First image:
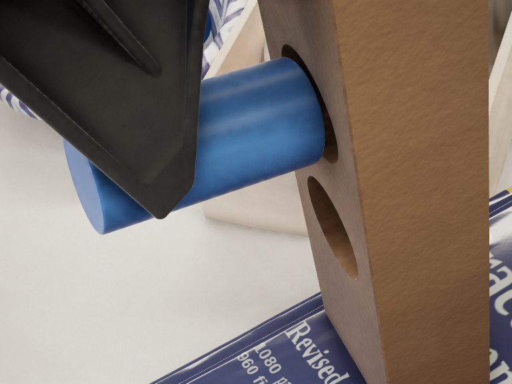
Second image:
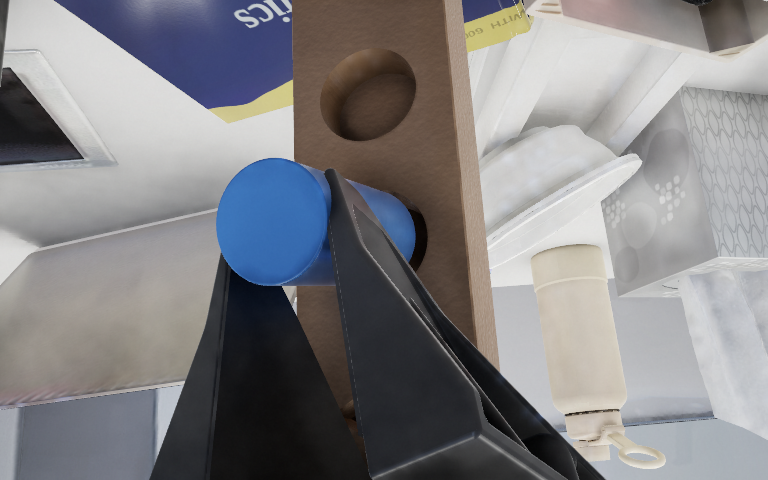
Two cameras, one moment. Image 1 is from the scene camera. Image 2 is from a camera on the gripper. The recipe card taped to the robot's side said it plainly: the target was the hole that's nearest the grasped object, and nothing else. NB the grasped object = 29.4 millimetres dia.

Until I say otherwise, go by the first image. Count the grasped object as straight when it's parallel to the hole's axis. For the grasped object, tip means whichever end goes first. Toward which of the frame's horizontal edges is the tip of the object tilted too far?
Toward the bottom edge
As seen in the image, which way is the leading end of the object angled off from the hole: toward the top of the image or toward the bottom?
bottom
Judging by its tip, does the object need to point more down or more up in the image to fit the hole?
up
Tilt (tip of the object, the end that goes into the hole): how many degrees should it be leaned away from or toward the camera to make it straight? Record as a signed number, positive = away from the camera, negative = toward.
-11°
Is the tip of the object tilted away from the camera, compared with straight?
Yes
